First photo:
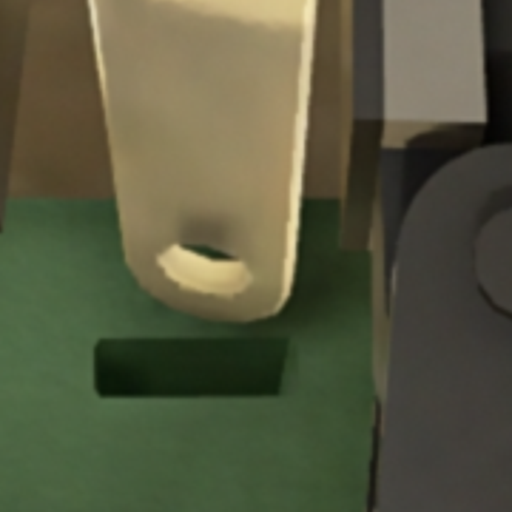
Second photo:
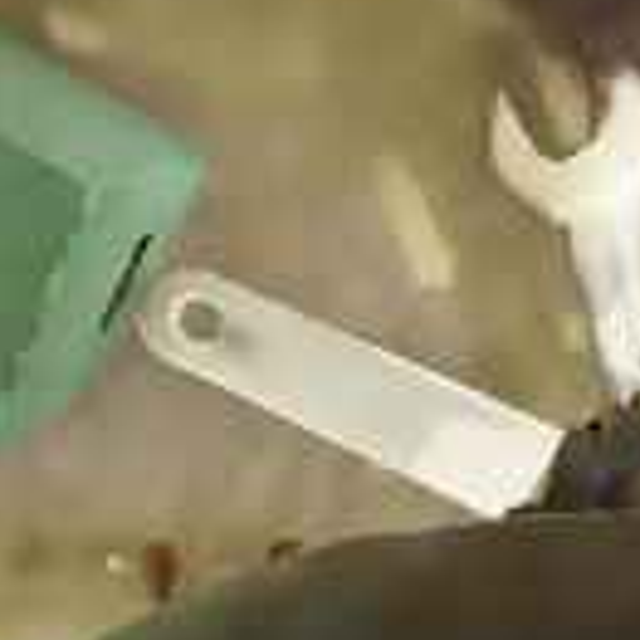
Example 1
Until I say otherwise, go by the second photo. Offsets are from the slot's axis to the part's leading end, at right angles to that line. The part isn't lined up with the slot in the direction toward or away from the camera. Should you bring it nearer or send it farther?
Nearer
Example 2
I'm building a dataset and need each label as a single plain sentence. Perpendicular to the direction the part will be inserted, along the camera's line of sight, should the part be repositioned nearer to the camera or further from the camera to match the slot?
It should be repositioned nearer to the camera.
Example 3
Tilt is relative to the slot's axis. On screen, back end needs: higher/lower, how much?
Lower, 4°
